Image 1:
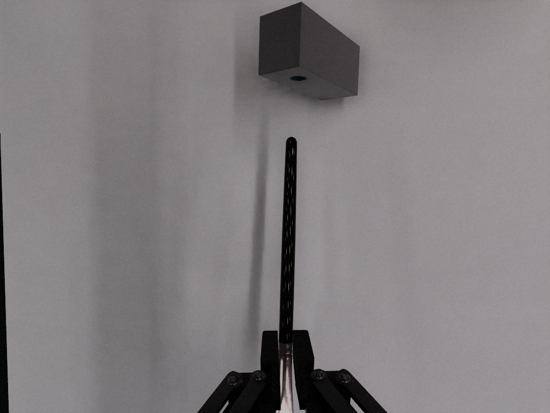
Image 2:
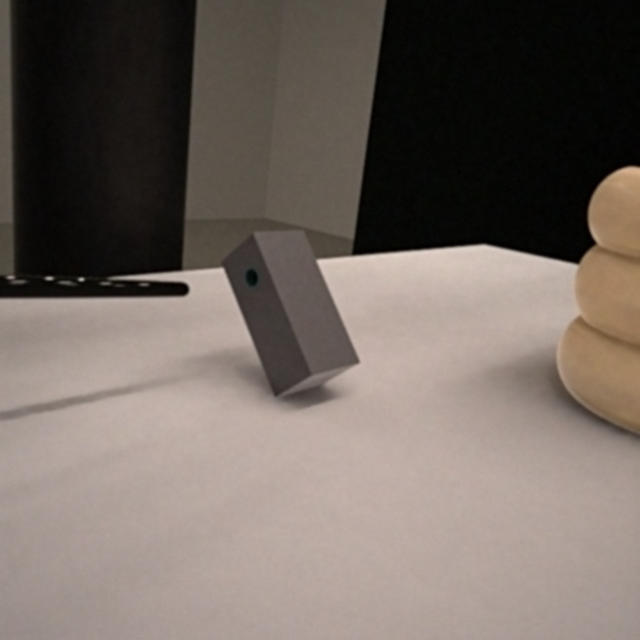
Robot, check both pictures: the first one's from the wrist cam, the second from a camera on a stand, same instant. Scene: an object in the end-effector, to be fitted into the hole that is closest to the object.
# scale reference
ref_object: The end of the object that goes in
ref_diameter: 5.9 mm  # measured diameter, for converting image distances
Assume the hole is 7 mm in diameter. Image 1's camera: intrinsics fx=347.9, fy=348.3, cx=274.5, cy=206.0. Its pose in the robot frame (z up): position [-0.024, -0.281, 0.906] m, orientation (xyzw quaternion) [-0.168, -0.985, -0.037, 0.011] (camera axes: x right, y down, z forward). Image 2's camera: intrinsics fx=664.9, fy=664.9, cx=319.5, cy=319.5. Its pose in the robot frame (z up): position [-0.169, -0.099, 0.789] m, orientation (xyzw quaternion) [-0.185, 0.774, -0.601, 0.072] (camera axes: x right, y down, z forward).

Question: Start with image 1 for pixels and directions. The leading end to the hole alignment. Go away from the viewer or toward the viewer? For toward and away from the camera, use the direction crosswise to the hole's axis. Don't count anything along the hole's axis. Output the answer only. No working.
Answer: Toward

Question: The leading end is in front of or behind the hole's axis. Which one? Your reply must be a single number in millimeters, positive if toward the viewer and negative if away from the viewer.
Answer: -2.4

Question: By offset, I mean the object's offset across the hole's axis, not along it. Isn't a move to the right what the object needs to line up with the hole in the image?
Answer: Yes

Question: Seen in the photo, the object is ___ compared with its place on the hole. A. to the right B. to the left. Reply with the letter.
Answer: B

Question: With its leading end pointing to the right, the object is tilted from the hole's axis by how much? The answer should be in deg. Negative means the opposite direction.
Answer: 0

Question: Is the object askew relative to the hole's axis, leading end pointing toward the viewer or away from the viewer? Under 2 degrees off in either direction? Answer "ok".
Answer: Away

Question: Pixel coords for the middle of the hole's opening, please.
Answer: (298, 78)

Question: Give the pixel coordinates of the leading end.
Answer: (291, 136)

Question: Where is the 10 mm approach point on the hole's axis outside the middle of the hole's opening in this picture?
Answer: (297, 99)

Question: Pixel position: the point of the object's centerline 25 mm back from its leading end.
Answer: (290, 187)

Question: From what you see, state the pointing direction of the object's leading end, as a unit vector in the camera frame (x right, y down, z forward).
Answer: [0.03, -1.00, 0.04]

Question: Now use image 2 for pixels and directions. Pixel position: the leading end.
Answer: (188, 289)

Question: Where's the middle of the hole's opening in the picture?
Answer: (251, 277)

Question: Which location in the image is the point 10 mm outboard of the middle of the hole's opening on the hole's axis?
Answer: (231, 279)

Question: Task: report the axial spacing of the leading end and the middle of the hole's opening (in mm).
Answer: 27.8 mm

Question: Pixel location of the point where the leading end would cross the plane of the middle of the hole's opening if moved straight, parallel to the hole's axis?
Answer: (247, 283)

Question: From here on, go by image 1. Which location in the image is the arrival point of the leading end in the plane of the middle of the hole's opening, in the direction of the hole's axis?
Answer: (293, 79)
